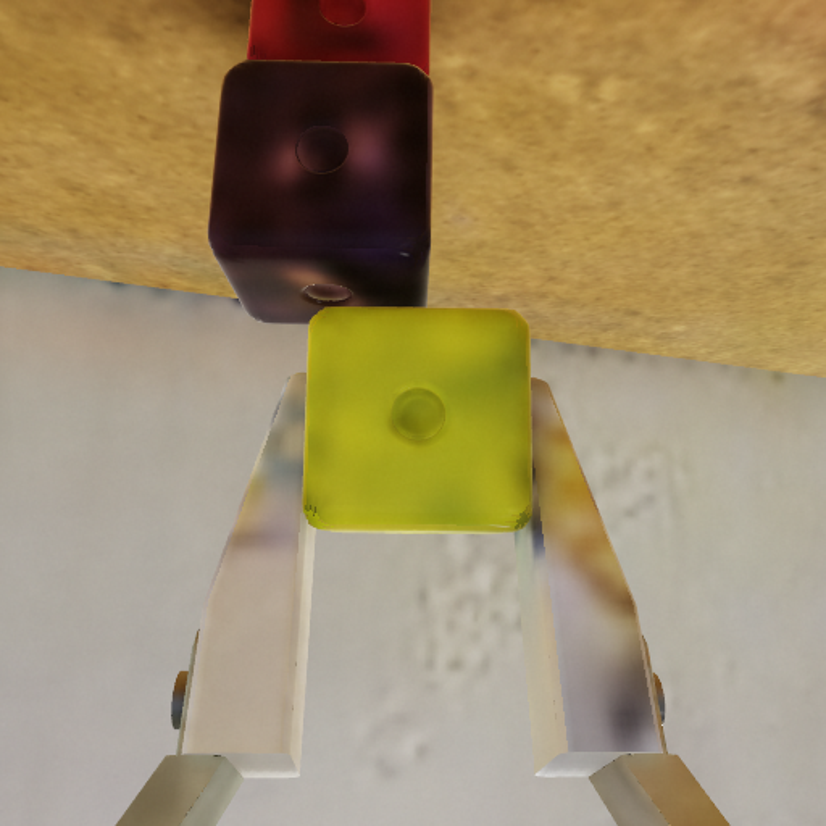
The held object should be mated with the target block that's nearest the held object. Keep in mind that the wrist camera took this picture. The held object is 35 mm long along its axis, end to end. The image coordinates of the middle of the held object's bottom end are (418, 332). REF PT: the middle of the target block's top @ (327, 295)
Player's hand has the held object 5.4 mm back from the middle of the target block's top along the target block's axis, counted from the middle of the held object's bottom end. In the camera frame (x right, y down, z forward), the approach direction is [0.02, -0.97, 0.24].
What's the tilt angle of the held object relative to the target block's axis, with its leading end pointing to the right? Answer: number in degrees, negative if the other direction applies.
-1
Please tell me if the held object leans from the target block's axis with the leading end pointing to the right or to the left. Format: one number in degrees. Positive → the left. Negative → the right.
+1
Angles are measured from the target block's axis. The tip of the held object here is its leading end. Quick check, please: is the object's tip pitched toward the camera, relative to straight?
Yes
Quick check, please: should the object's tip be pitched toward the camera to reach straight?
No
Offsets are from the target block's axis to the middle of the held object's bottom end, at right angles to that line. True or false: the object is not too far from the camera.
False
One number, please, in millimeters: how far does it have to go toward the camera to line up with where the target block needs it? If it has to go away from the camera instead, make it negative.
+2.4 mm
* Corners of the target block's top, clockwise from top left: (206, 250), (426, 255), (422, 330), (250, 326)
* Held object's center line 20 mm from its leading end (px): (417, 443)
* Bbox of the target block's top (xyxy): [206, 250, 426, 330]
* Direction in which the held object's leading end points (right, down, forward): [0.01, -0.99, 0.17]
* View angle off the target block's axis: 68°
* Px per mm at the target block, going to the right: 5.7
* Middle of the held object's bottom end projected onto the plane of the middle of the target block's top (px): (419, 304)
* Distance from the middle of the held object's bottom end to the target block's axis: 16.6 mm
